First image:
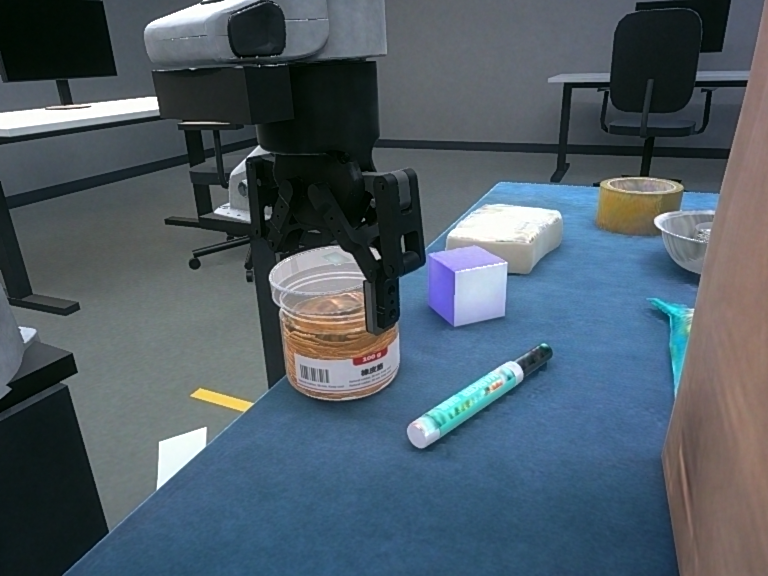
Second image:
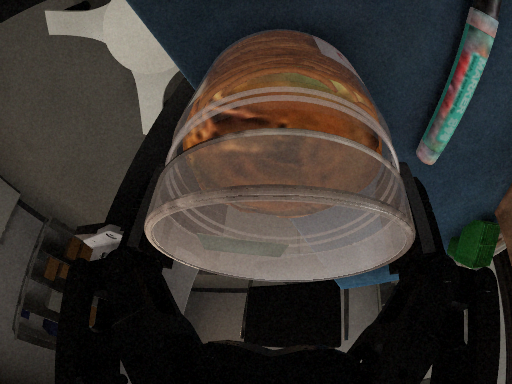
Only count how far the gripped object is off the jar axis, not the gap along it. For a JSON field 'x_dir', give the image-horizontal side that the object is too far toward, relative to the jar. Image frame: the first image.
left

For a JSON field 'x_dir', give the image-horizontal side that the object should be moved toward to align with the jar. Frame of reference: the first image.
right

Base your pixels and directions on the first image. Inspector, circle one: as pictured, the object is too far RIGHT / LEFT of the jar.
Left

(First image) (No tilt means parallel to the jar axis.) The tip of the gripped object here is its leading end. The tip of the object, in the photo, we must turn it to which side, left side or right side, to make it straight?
left

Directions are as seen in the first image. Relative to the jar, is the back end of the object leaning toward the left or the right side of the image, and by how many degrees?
Toward the left side, 3.6 degrees

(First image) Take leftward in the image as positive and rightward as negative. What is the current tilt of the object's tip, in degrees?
-3.6°

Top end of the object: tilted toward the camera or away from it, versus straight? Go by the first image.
Toward

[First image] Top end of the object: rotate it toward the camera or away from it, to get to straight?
Away

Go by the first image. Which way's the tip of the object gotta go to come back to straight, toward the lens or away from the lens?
Toward

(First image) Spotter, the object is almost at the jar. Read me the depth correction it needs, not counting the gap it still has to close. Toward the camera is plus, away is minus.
-1.6 mm

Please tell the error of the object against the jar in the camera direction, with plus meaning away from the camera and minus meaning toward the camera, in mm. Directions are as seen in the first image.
-1.6 mm

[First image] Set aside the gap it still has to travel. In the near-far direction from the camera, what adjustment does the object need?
Move it farther from the camera.
